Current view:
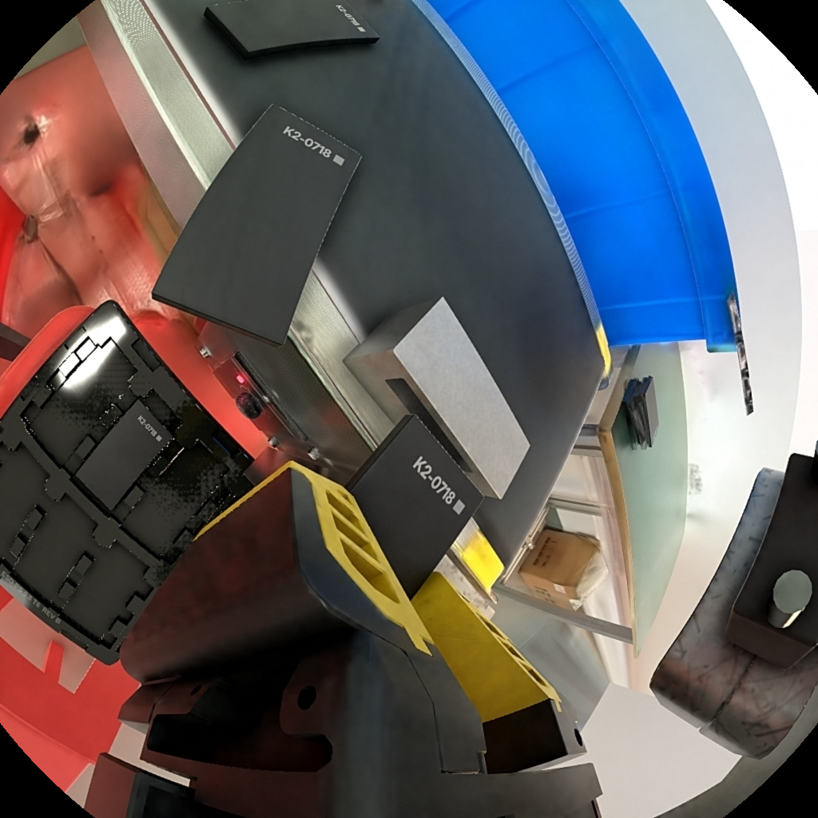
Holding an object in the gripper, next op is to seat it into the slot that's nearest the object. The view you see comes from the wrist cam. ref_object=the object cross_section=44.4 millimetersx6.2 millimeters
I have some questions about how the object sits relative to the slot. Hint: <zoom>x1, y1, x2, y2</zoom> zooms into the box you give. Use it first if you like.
<zoom>260, 310, 530, 580</zoom>
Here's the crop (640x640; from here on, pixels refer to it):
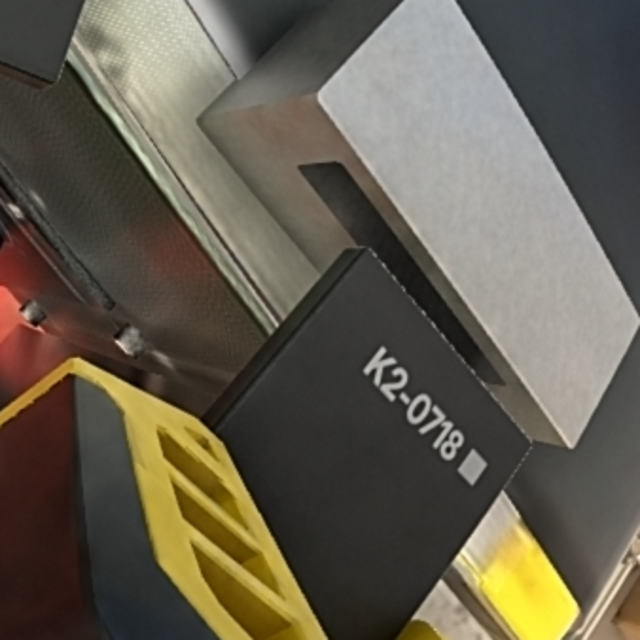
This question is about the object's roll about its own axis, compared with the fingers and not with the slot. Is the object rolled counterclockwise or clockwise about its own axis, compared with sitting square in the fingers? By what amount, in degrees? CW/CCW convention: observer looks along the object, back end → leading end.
1° counterclockwise
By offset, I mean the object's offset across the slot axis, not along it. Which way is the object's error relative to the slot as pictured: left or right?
Right
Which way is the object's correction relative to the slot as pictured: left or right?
Left
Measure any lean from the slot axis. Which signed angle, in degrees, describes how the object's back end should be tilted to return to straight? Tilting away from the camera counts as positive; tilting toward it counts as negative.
-2°
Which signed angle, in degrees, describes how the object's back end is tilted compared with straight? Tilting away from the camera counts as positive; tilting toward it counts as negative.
+2°
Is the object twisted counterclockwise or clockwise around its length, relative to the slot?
counterclockwise
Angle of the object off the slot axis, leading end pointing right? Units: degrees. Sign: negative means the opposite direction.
+2
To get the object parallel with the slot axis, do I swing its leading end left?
yes
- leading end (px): (447, 351)
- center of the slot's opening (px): (408, 283)
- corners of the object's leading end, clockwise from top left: (344, 245), (368, 244), (536, 444), (509, 438)
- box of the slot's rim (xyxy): [294, 160, 508, 386]
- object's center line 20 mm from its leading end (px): (367, 457)
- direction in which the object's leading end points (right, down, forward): [0.59, -0.70, 0.40]
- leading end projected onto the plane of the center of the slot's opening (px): (465, 323)
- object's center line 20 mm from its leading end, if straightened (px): (372, 460)
